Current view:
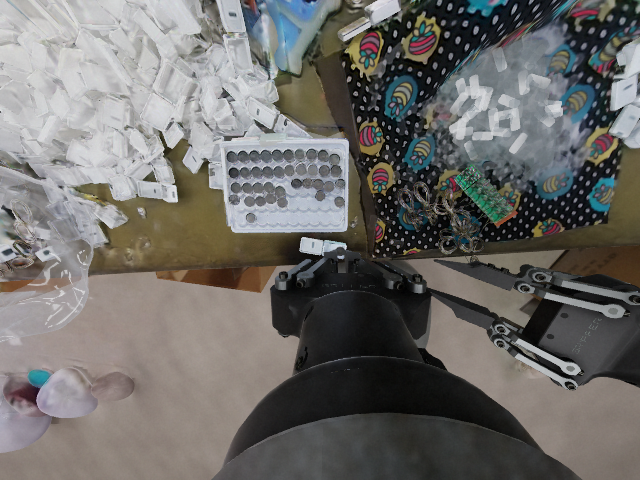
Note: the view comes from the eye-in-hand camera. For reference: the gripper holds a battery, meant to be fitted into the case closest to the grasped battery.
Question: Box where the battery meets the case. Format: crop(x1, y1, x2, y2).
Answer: crop(290, 190, 390, 290)
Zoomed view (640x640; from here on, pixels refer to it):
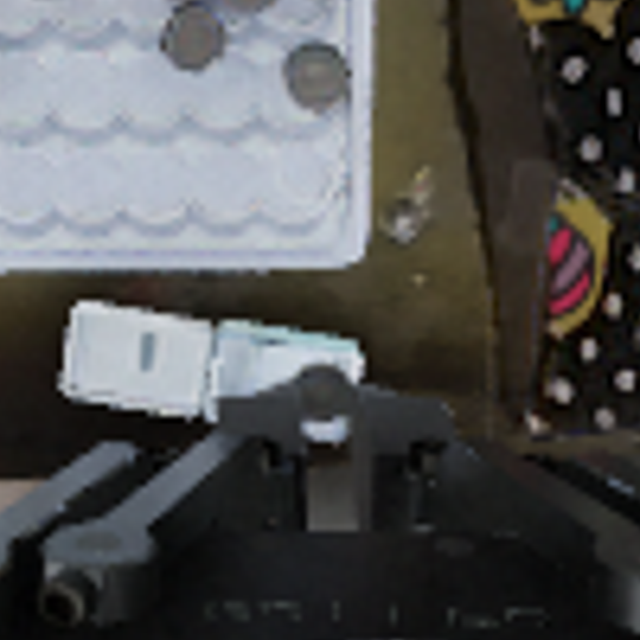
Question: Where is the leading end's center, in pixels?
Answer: (320, 388)
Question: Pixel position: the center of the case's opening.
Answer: (282, 387)
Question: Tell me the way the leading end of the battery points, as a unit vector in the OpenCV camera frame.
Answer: [0.05, -0.39, 0.92]
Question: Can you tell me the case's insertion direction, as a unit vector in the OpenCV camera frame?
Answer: [0.04, -0.26, 0.96]
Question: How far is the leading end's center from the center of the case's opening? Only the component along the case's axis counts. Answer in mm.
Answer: Unclear at this size: roughly 0 to 24 mm. A closer look would settle it.
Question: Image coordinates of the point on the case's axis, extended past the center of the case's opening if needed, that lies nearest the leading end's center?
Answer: (284, 408)
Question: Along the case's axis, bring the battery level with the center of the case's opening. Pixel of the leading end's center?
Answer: (316, 368)
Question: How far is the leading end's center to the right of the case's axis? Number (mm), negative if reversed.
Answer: +7
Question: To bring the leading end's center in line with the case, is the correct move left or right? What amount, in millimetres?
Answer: Left, 7 mm
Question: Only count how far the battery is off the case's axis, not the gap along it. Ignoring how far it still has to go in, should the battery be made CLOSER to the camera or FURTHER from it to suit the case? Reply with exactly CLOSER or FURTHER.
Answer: FURTHER
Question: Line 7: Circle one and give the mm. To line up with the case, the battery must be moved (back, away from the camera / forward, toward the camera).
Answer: Back, away from the camera, 3 mm
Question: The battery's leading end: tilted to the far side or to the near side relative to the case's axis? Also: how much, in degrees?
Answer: Can't tell exactly from this view: probably between 29° to the near side and 49° to the far side. I'd look again from closer, or from another side.
